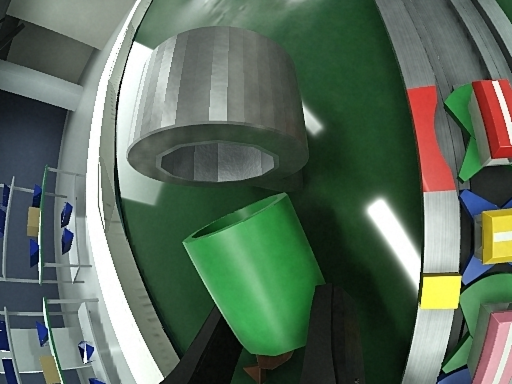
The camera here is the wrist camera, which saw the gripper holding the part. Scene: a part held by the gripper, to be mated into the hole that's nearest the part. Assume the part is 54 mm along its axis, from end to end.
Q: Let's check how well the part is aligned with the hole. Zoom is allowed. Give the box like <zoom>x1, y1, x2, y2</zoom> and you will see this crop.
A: <zoom>70, 104, 350, 384</zoom>
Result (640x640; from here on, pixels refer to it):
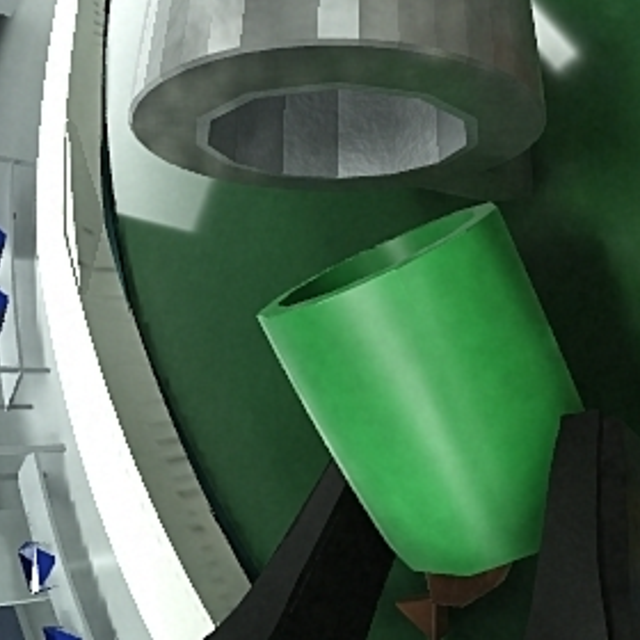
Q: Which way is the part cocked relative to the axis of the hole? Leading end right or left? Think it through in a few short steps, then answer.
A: Leading end at (375, 257)
50 mm back along its center line: (486, 478)
If it were straight, that would be at (387, 528)
The difference has a component of 107.2 px right
At about 5.25 px/mm, that's 107.2 / 5.25 = 20.4 mm
Its back end leans asin(20.4 / 50) = 24° that way, so its leading end points left
Answer: left
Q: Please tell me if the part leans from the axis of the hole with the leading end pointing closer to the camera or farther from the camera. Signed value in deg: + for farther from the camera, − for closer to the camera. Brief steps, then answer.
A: If it were straight, the part would be seen about 83° from end-on
It's seen about 96° from end-on
Its back end leans 96 - 83 = 13° farther from the camera, so its leading end points closer to the camera
Answer: -13
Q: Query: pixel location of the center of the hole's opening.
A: (337, 143)
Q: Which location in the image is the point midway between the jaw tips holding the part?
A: (483, 412)
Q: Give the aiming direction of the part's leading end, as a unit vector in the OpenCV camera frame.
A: [-0.42, -0.91, -0.05]
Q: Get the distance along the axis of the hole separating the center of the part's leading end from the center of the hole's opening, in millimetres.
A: 20.8 mm
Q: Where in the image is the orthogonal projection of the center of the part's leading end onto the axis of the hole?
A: (337, 256)
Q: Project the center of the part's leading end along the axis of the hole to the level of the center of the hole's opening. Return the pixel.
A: (373, 146)
